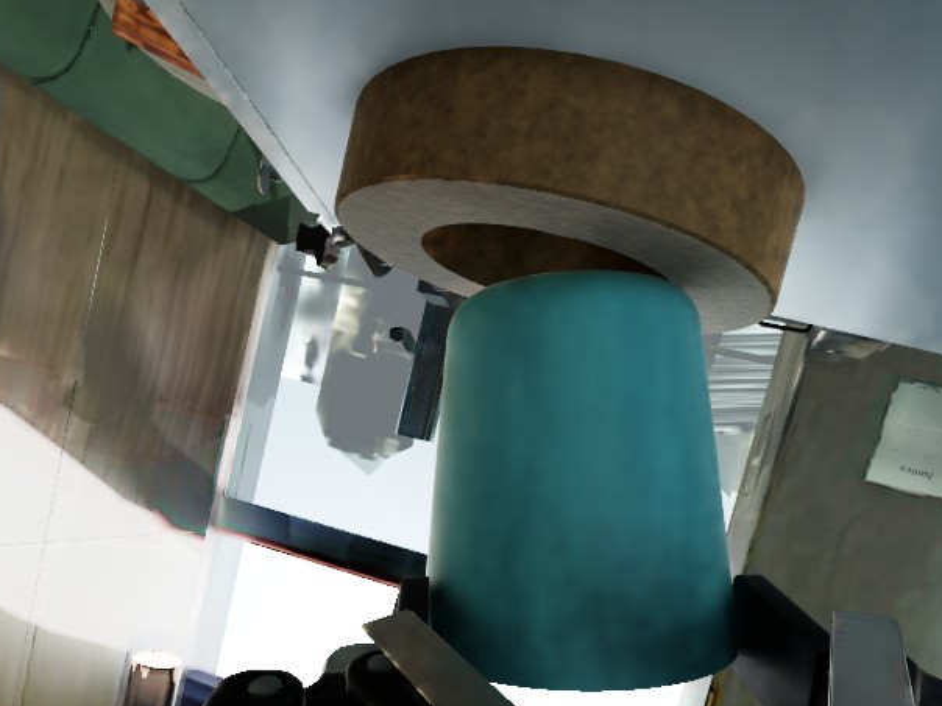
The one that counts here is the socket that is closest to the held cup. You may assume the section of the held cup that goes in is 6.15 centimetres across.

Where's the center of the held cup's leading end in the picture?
(570, 291)
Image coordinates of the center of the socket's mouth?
(547, 274)
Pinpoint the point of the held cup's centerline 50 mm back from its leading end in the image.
(572, 501)
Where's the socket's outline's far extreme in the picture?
(542, 303)
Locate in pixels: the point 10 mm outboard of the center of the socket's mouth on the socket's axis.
(537, 313)
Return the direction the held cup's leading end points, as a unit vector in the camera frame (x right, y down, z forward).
[-0.03, -1.00, -0.09]
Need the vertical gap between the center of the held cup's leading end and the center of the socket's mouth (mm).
6.6 mm
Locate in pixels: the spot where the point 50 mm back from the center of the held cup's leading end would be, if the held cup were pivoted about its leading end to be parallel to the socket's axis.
(519, 495)
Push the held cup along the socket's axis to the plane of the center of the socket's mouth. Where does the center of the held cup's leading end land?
(576, 263)
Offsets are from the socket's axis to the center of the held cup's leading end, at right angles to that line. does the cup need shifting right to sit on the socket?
no
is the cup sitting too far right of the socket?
yes
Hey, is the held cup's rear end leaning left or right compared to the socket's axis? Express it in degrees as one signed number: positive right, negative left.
15.0
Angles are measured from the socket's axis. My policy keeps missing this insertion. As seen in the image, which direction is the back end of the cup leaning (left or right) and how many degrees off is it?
Right, 15.0 degrees
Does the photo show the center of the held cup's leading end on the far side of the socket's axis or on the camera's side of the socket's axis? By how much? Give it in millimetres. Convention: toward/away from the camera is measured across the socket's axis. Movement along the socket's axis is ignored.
Camera's side, 15.8 mm
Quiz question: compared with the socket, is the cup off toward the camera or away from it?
Toward it
